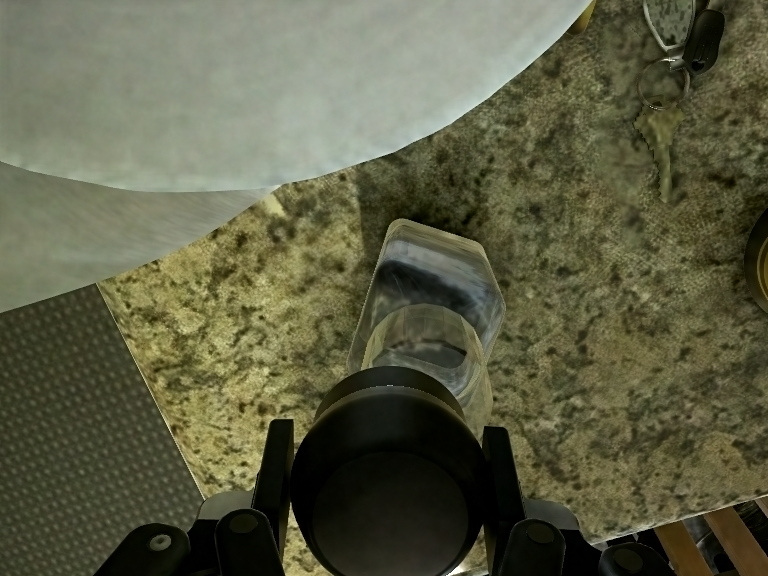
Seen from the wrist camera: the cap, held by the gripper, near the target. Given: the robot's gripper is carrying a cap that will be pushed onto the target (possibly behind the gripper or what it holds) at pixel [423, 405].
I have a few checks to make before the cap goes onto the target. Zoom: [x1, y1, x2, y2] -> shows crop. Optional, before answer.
[240, 180, 610, 550]
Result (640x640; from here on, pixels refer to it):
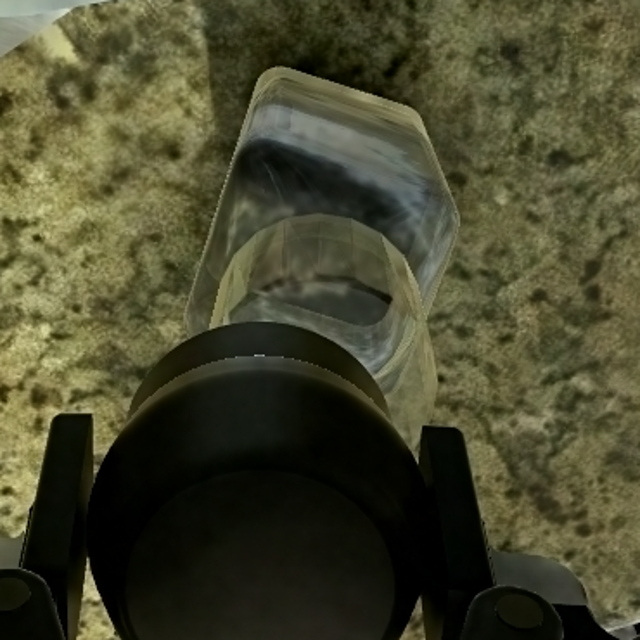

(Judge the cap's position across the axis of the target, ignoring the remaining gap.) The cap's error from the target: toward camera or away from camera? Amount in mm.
Away from camera, 5.4 mm.

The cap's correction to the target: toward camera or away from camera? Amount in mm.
Toward camera, 5.4 mm.

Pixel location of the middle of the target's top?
[317, 390]

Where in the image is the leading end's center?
[258, 446]

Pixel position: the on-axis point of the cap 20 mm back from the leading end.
[259, 506]

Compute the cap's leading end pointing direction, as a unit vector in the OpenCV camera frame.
[0.00, -0.27, 0.96]

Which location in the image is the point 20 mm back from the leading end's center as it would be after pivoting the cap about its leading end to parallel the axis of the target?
[252, 506]

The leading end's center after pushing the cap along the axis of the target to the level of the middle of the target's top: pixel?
[262, 413]

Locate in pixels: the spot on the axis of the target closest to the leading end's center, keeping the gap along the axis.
[317, 422]
